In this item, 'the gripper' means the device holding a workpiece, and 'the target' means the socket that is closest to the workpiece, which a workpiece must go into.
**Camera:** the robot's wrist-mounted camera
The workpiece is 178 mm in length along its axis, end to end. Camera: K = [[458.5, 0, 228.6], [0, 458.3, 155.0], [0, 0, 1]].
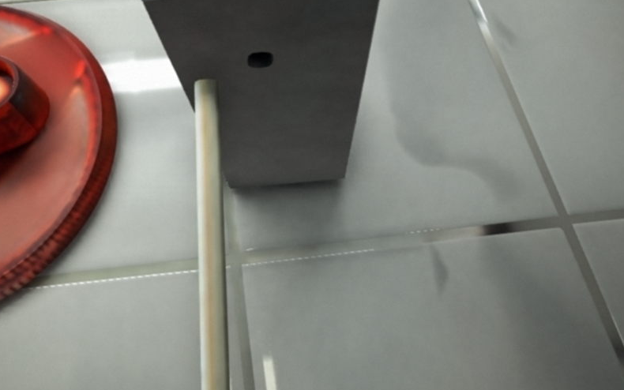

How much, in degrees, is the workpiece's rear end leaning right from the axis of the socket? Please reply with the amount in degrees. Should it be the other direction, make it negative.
0
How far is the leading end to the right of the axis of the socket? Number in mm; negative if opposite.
-10.0
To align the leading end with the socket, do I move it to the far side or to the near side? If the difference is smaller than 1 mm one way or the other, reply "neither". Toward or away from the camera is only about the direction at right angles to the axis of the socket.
Far side
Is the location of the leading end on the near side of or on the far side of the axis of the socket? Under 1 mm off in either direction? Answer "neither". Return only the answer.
Near side
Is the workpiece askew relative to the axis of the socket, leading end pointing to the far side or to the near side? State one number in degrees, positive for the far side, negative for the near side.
-4
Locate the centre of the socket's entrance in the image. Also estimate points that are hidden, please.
(260, 60)
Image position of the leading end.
(206, 85)
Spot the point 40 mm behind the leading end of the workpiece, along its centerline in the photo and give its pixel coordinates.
(213, 327)
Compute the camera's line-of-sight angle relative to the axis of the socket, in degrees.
54 deg
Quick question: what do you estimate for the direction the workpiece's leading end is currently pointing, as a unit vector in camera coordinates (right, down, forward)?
[-0.04, -0.94, 0.35]
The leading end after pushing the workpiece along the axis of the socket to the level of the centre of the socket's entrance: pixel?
(206, 49)
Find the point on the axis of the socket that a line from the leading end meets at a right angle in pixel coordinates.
(263, 94)
